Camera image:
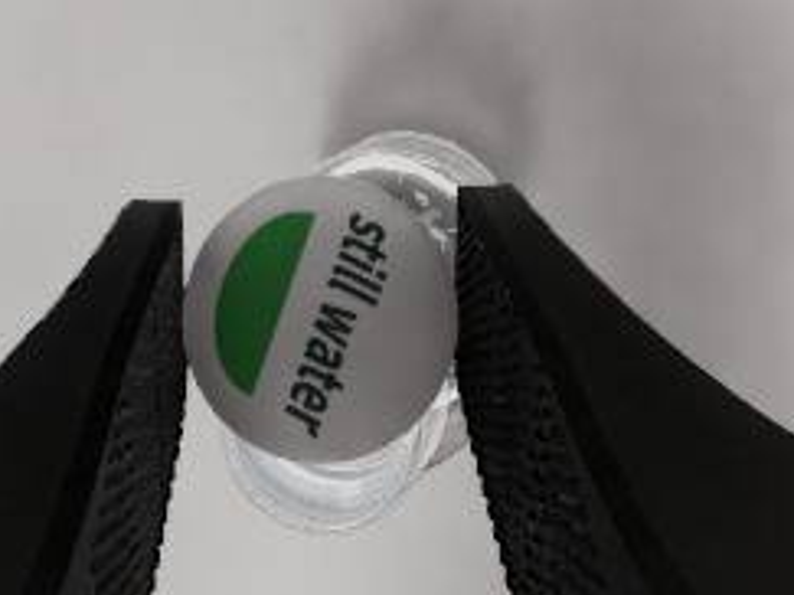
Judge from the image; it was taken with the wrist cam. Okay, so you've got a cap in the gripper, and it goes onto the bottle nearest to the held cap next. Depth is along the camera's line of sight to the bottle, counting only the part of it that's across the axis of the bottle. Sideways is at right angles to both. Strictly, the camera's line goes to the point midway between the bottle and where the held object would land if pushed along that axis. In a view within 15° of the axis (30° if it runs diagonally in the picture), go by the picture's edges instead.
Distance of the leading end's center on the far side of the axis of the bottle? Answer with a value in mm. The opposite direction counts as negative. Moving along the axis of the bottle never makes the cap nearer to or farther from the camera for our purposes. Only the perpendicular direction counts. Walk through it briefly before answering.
Leading end at (320, 305), bottle at (318, 432)
Gap along the axis ≈ 6.5 mm
Pushed straight on, it lands at (328, 295)
Its miss has a component of 121.8 px nearer to the camera
Scale that way ≈ 7.9 px/mm
Offset = 121.8 / 7.9 = 15.4 mm
=> -15.4
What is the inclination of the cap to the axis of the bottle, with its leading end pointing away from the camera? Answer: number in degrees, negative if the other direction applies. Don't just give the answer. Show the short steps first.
If it were straight, the cap would be seen about 14° from end-on
It's seen about 6° from end-on
Its rear end leans 14 - 6 = 8° nearer to the camera, so its leading end points further from the camera
=> 8
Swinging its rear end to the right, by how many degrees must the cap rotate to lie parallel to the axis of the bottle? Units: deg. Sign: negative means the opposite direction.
-5
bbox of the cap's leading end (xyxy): [192, 174, 449, 442]
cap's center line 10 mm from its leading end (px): (320, 315)
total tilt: 10 deg
